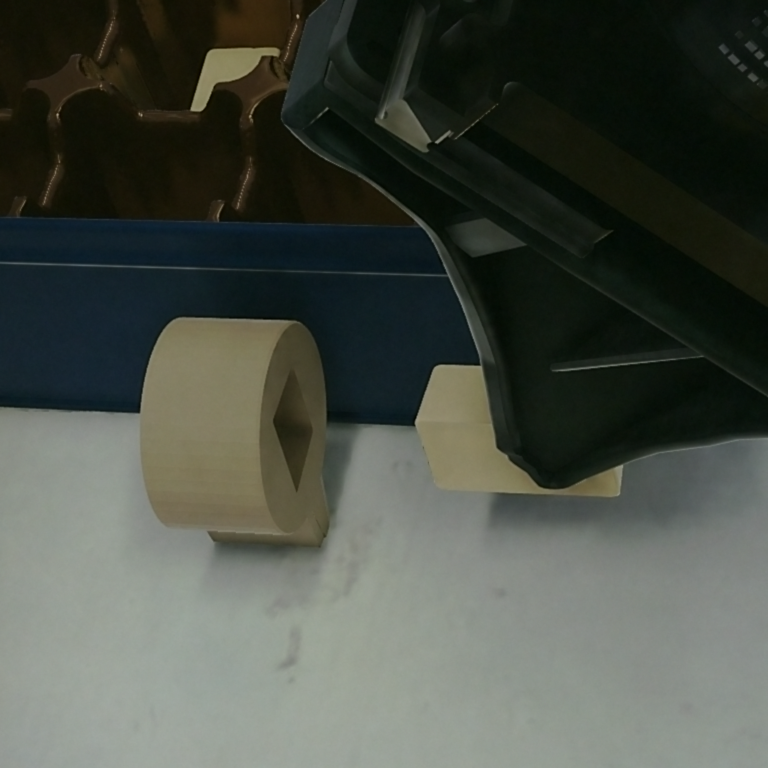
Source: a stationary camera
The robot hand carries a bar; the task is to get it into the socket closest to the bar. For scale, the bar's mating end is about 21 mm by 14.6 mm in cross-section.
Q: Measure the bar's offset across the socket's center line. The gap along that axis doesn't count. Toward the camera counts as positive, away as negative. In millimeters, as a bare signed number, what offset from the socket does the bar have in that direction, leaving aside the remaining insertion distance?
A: 9.8
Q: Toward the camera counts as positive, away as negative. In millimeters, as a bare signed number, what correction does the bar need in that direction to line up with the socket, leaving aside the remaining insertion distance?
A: -9.8
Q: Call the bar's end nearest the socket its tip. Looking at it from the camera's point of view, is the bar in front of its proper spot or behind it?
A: front
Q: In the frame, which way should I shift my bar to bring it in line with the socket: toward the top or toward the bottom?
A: bottom
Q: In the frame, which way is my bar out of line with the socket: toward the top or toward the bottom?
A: top
